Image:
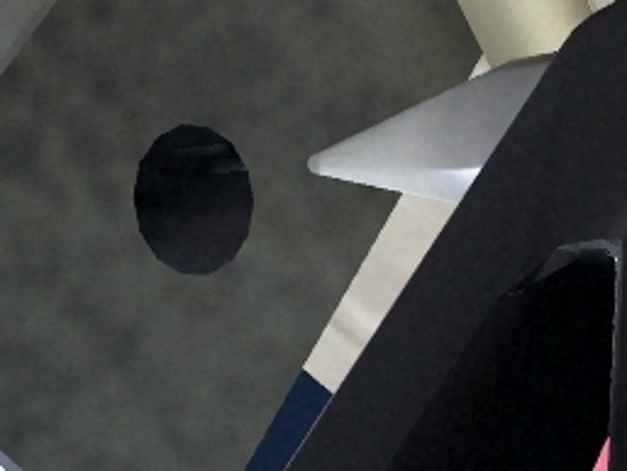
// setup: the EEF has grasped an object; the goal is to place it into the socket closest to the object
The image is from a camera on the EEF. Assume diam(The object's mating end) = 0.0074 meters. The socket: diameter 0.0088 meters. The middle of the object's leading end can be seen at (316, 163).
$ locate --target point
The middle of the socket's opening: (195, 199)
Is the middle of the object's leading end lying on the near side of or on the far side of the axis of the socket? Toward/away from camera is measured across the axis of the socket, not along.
Near side

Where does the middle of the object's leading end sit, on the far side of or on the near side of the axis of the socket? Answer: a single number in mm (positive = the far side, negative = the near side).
-3

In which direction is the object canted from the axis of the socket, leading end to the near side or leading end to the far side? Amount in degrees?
Far side, 14.4 degrees

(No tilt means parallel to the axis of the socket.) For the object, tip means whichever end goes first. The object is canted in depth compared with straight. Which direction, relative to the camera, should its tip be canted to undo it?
Toward the camera

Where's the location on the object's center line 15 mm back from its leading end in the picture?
(469, 144)

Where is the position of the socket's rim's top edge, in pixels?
(187, 123)

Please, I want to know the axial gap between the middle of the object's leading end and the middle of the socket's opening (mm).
13 mm

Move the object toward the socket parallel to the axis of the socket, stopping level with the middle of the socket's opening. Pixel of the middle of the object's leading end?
(153, 181)
